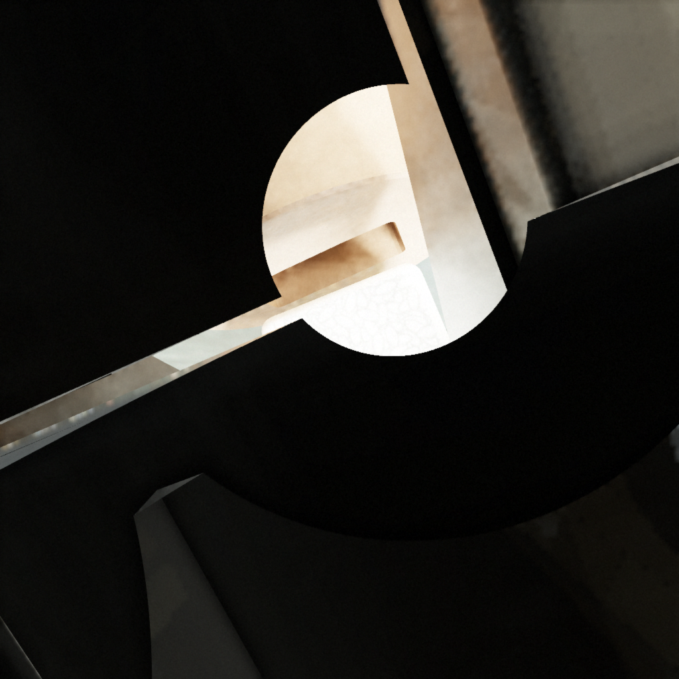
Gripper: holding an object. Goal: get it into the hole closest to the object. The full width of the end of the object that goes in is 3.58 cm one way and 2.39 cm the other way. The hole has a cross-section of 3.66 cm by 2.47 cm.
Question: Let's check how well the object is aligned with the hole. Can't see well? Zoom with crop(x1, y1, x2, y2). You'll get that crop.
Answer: crop(230, 140, 490, 400)
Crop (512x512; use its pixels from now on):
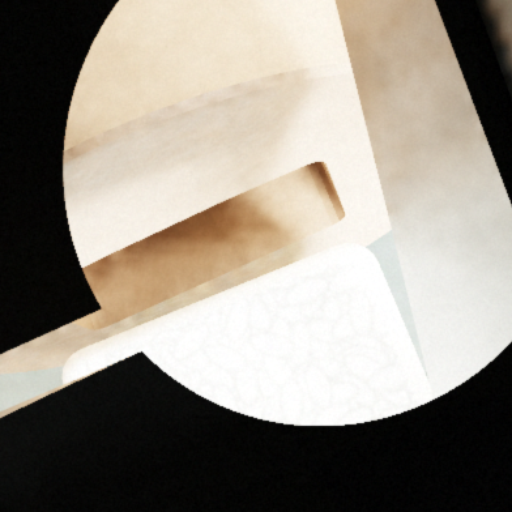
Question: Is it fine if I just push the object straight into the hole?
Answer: No. Roll the object 6 deg counterclockwise, as seen from its back end. Then guide it straight in.
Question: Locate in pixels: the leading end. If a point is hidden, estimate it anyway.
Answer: (219, 315)
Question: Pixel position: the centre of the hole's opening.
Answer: (192, 256)
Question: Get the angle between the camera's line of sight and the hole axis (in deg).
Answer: 72 deg
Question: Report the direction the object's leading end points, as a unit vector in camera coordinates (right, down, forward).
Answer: [-0.35, -0.92, 0.16]
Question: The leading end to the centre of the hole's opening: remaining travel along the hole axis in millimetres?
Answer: 8.0 mm
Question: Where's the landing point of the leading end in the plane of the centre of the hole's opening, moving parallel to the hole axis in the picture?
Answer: (195, 254)
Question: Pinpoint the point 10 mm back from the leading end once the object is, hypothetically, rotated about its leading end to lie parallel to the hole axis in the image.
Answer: (250, 394)
